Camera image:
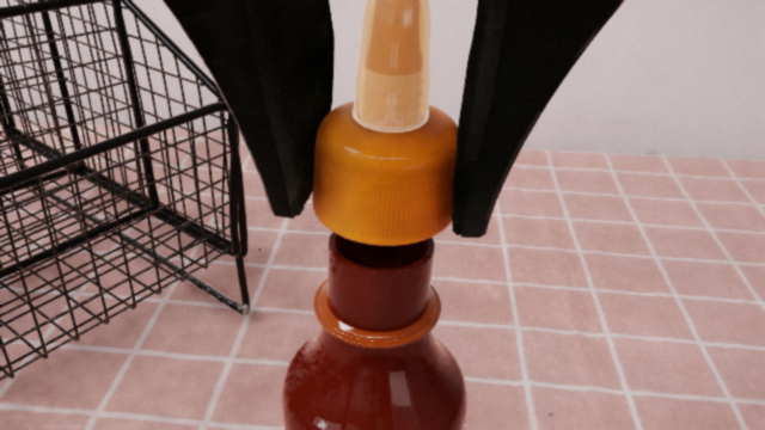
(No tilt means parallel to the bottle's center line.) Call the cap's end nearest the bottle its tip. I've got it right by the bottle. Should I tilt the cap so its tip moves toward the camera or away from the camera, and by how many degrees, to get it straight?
Tip toward the camera, 3°

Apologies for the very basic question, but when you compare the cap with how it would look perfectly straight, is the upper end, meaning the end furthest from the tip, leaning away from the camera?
No

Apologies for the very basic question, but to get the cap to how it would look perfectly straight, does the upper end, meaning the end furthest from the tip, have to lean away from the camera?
Yes
